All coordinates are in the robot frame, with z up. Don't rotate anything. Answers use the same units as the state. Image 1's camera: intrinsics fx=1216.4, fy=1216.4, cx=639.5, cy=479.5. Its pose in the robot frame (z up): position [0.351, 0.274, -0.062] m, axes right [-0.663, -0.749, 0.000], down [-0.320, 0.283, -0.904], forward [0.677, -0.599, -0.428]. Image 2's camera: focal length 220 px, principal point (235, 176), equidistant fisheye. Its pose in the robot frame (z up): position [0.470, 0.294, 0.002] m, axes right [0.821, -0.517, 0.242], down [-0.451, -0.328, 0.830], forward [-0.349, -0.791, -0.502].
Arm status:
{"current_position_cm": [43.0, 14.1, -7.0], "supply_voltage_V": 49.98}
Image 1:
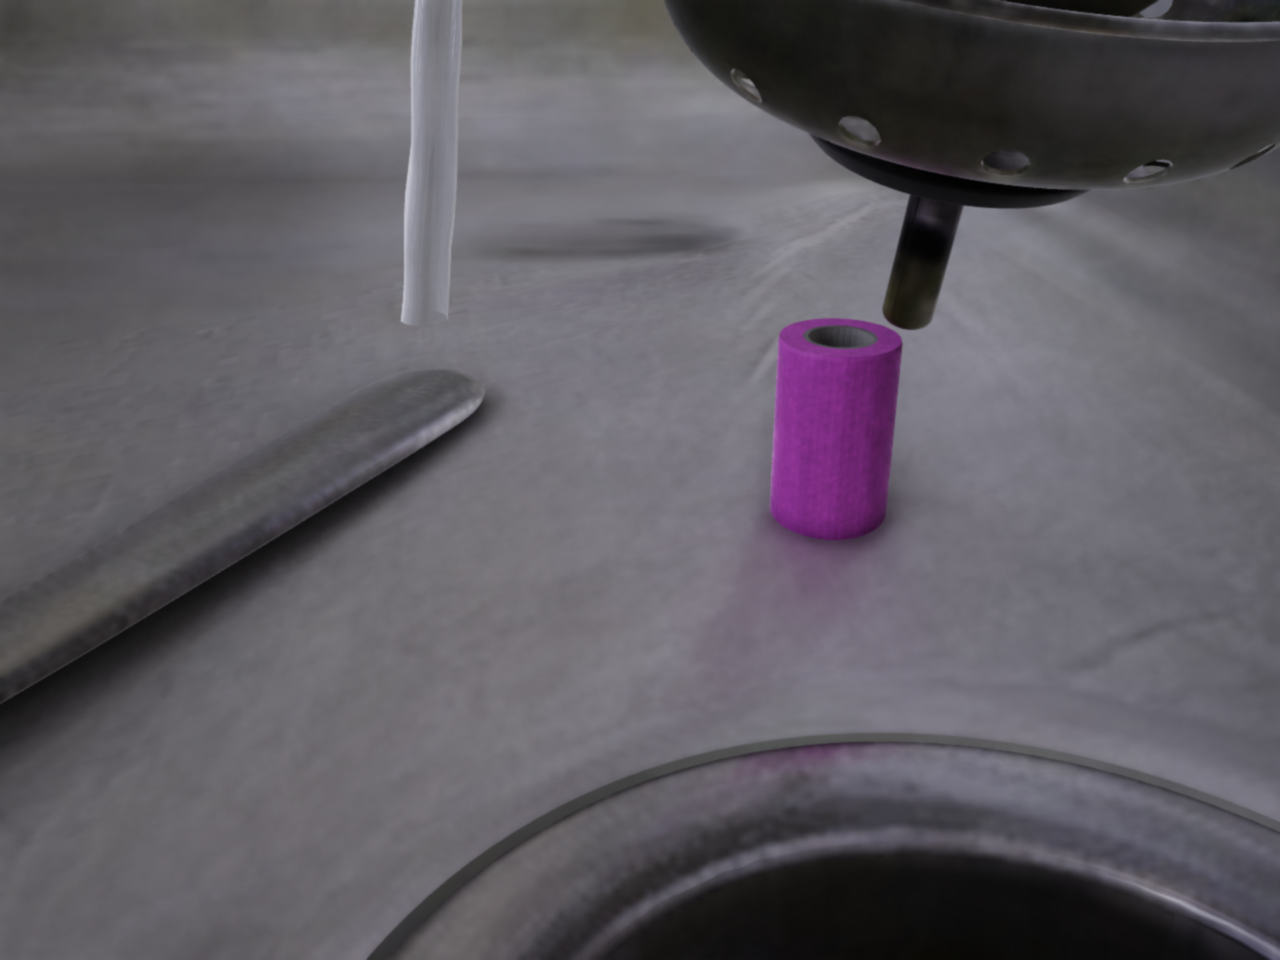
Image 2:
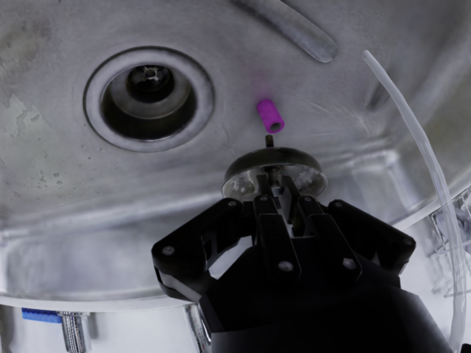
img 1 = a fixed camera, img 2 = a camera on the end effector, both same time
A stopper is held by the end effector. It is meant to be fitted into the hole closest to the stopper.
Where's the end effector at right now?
[43.0, 14.1, -7.0]
